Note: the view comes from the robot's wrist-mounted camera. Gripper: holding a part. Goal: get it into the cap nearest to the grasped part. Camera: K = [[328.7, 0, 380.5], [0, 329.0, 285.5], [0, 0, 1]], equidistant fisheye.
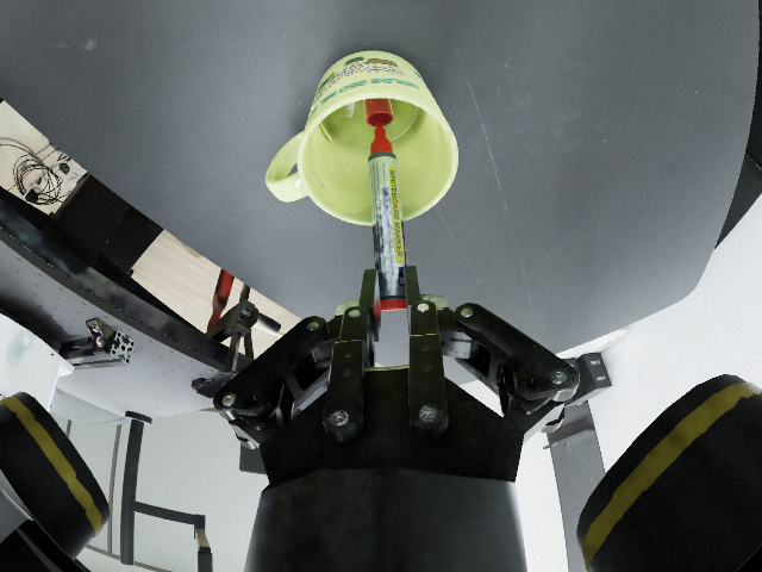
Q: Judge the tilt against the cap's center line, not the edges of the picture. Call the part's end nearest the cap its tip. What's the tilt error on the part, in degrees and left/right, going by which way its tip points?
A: 3° right
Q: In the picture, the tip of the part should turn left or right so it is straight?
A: left
